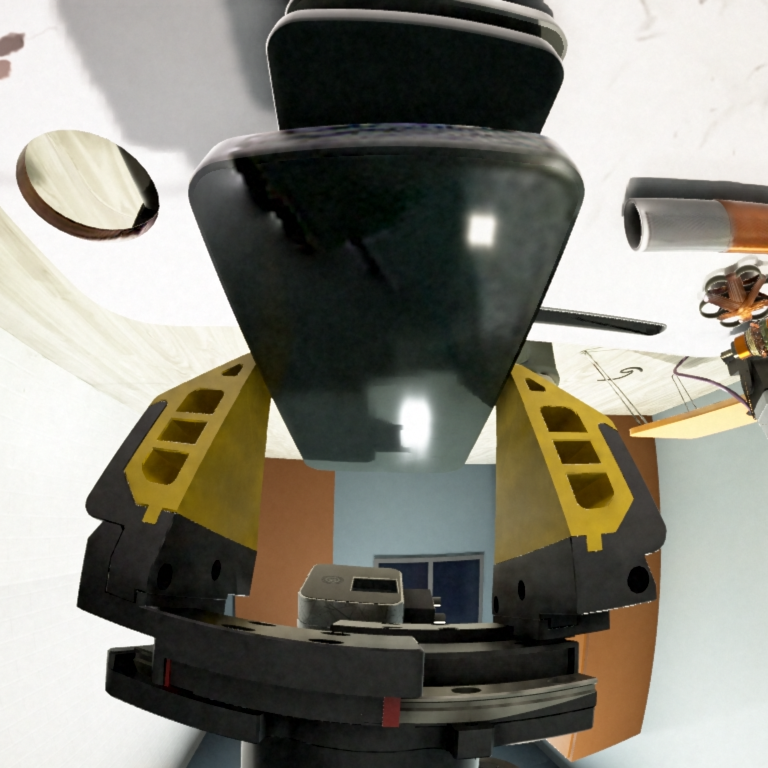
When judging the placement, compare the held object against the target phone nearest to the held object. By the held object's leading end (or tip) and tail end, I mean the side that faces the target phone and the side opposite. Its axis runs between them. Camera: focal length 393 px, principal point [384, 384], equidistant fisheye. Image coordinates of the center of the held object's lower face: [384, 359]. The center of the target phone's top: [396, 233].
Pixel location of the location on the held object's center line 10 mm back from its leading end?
[383, 386]
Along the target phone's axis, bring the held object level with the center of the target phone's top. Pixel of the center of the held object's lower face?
[385, 240]
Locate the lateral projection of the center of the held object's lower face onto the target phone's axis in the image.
[396, 354]
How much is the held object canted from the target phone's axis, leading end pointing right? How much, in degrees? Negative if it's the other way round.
0.9
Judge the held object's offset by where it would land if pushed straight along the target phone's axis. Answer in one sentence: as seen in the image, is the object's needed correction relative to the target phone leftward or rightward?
Its needed correction is rightward.
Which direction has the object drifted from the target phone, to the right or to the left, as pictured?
It has drifted to the left.
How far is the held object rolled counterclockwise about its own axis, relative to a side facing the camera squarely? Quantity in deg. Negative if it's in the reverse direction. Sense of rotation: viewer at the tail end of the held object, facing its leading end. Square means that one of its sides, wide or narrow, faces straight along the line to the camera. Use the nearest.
1.2
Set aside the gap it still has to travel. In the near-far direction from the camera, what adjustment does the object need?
Move it nearer the camera.
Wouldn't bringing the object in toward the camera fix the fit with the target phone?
Yes
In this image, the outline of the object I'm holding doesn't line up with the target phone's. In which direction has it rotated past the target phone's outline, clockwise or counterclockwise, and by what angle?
Counterclockwise, 3.8°.
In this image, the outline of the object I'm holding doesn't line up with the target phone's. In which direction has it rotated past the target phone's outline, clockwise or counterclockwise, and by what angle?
Counterclockwise, 3.8°.
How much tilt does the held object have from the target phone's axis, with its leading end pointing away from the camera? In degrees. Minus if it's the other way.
14.0
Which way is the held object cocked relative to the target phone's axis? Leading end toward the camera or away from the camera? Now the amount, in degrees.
14.0 degrees away
